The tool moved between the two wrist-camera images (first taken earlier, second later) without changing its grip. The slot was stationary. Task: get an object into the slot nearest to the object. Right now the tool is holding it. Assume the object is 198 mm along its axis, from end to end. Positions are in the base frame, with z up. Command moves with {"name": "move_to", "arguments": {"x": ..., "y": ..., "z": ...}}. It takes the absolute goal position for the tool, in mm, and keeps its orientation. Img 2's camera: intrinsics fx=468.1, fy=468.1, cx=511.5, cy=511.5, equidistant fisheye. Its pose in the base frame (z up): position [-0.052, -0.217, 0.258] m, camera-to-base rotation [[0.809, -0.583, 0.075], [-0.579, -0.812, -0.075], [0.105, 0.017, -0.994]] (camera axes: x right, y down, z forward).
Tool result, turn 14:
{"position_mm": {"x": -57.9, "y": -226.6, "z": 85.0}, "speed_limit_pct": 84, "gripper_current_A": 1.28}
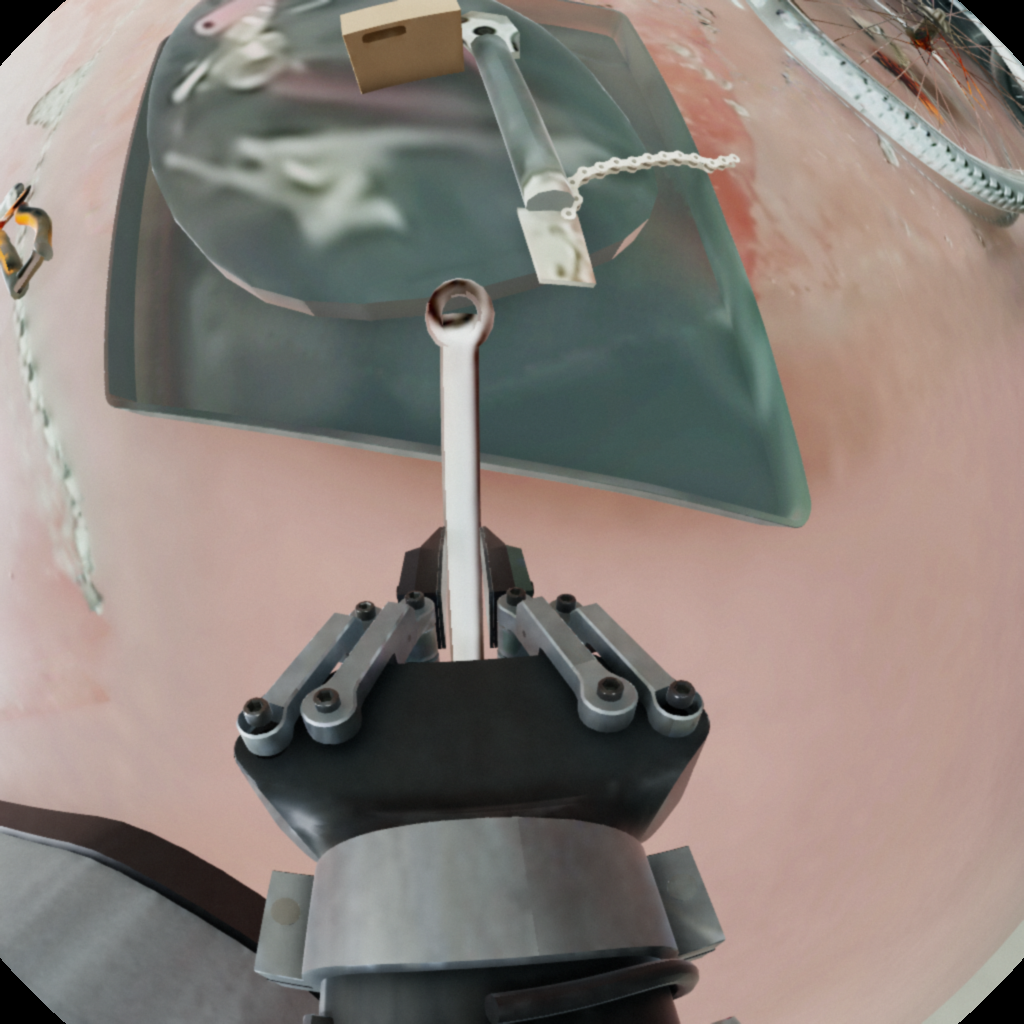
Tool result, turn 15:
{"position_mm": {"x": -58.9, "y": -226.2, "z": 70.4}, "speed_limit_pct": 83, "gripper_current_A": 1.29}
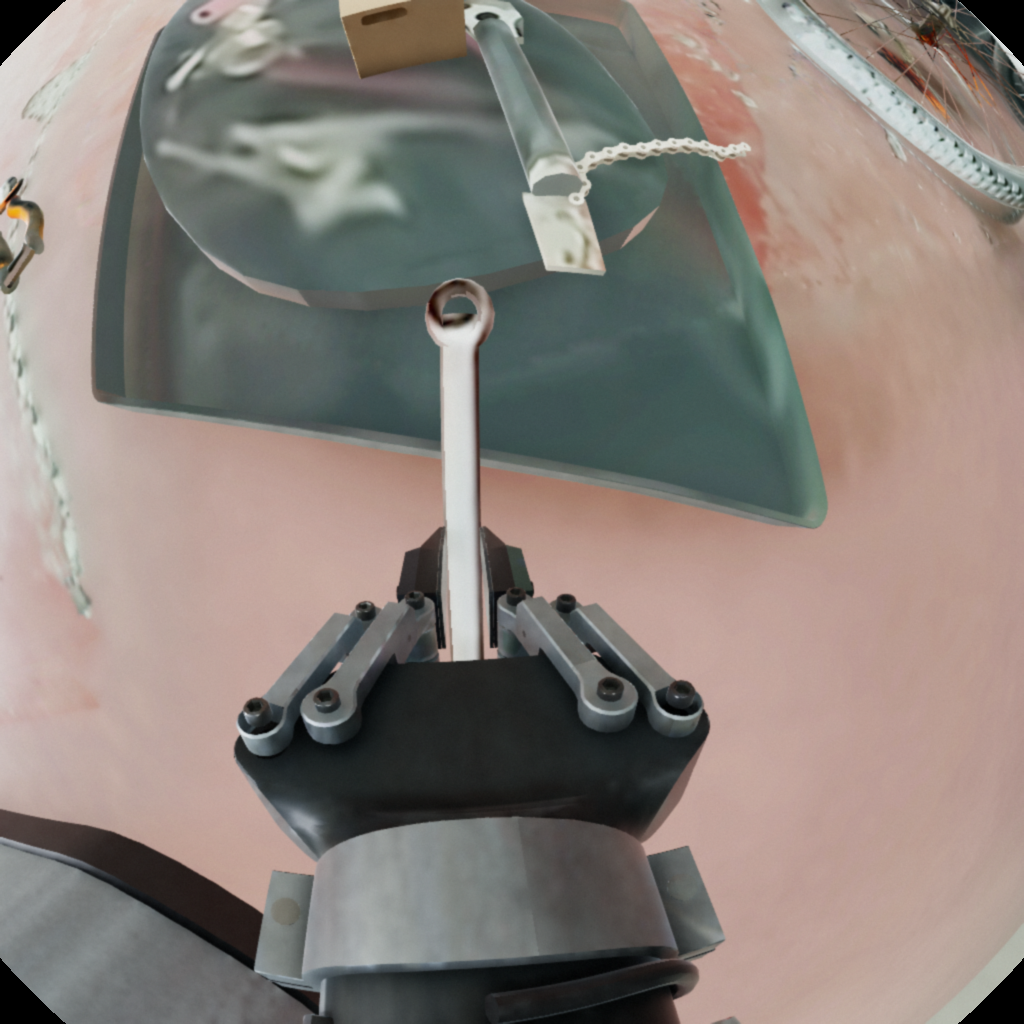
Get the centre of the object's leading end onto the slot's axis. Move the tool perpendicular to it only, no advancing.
{"name": "move_to", "arguments": {"x": -63.8, "y": -224.2, "z": 71.1}}
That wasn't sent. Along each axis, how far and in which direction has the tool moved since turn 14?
{"x": -1.0, "y": 0.4, "z": -14.6}
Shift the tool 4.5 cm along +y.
{"name": "move_to", "arguments": {"x": -58.9, "y": -181.2, "z": 70.4}}
